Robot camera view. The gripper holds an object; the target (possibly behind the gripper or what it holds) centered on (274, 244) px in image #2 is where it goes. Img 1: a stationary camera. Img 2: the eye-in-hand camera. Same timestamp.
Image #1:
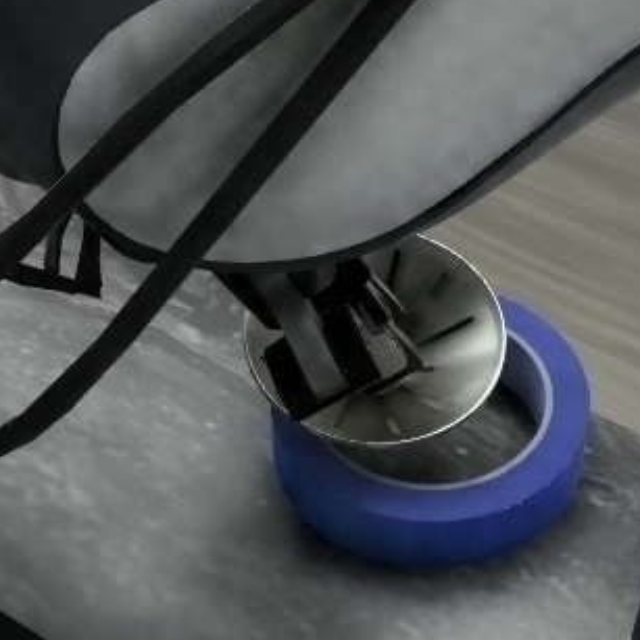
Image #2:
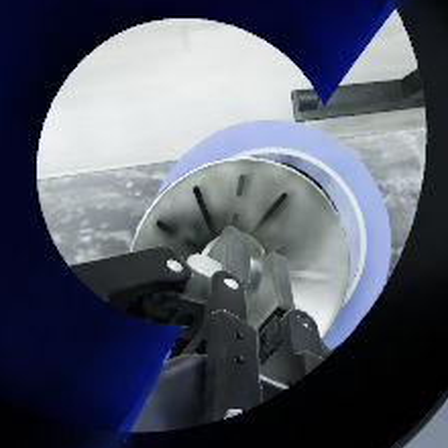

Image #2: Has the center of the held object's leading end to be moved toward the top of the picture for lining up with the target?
yes
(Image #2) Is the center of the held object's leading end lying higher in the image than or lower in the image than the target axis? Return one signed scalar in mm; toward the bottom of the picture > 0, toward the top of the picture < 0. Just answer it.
8.1
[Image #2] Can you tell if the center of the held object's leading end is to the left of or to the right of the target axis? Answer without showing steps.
left
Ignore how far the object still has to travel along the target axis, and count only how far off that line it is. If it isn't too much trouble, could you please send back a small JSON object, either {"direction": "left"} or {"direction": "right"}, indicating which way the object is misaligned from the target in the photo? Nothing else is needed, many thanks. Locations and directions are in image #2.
{"direction": "left"}
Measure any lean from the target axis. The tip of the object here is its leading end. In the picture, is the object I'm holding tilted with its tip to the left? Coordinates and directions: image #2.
Yes
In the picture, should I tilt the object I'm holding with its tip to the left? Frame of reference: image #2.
No
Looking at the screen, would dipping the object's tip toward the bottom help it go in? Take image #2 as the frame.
Yes
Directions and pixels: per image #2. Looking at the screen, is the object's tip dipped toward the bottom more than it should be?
No
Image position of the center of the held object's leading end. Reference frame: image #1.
[371, 361]
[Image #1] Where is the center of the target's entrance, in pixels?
[429, 394]
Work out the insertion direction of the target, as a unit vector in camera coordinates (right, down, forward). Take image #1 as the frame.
[0.07, 0.65, 0.75]
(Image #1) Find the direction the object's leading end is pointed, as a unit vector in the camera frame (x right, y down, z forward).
[0.02, 0.52, 0.86]
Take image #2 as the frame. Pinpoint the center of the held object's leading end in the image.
[233, 266]
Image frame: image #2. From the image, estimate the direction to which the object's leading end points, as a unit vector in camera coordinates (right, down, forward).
[-0.24, 0.03, 0.97]
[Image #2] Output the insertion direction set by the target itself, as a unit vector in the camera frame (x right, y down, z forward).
[-0.09, 0.11, 0.99]
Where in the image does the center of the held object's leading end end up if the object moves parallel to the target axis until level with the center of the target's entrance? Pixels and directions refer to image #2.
[230, 265]
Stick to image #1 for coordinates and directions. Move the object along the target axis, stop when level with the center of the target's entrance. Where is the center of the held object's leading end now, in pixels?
[371, 380]
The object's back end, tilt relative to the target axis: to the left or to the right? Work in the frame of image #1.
right
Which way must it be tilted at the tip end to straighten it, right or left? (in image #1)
right
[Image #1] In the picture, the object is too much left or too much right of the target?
Too much left
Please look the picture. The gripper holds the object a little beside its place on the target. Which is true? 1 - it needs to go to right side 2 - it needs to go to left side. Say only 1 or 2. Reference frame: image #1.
1
